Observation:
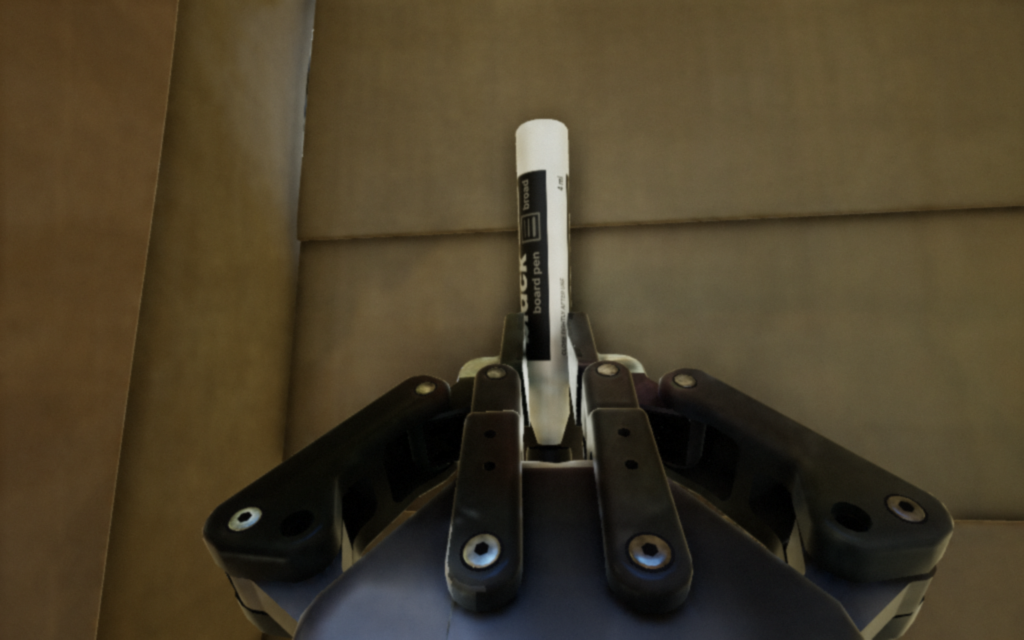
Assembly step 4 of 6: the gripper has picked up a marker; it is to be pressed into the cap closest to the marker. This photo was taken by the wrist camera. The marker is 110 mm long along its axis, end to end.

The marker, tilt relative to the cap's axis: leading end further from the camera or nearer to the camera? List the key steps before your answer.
Leading end at (549, 442)
50 mm back along its center line: (545, 298)
If it were straight, that would be at (546, 301)
The difference has a component of 4.1 px nearer to the camera
At about 0.61 px/mm, that's 4.1 / 0.61 = 6.7 mm
Its rear end leans asin(6.7 / 50) = 8° that way, so its leading end points further from the camera
Final answer: further

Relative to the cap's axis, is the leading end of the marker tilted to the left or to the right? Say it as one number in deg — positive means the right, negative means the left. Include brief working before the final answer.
Leading end at (549, 442)
50 mm back along its center line: (545, 298)
If it were straight, that would be at (546, 301)
The difference has a component of 0.8 px to the left
At about 2.81 px/mm, that's 0.8 / 2.81 = 0.3 mm
Its rear end leans asin(0.3 / 50) = 0° that way
Final answer: 0

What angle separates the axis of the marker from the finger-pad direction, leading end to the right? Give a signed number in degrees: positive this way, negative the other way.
-1

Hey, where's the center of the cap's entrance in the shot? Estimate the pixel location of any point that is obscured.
(548, 448)

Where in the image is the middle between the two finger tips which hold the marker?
(546, 337)

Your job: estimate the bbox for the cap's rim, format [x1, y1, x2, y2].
[527, 447, 569, 450]

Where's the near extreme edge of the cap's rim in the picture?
(548, 450)

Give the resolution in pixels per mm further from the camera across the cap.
0.3

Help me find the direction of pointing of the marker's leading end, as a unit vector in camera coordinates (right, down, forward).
[0.02, 1.00, -0.05]

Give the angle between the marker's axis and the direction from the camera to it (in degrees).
78

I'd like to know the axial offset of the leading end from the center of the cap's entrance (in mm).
1.9

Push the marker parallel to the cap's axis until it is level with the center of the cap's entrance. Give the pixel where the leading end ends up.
(549, 448)
